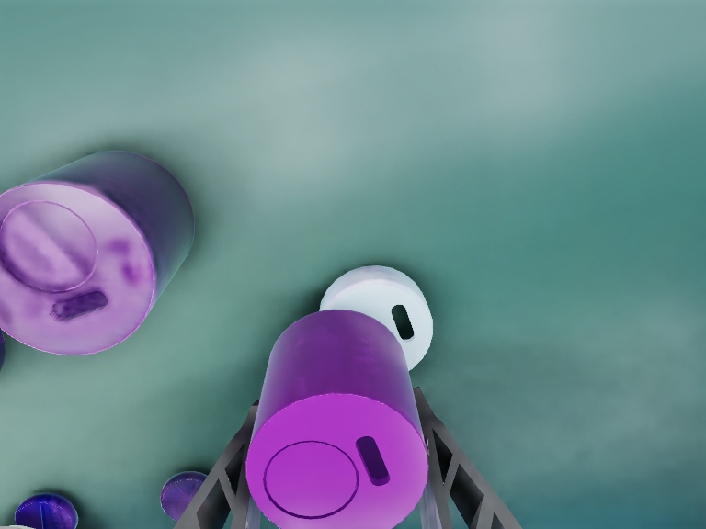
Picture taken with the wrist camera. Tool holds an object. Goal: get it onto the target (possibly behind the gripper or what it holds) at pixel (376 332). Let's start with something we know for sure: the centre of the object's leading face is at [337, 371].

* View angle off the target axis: 27 degrees
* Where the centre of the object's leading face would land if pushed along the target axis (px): [337, 364]
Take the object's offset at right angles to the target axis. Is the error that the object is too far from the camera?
Yes
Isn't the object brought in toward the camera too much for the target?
No
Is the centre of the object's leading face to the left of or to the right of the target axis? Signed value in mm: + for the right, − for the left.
-8.5
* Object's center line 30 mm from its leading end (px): [337, 472]
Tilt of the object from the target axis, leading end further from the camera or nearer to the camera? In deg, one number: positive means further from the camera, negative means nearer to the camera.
1
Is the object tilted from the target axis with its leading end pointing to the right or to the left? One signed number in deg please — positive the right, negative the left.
1
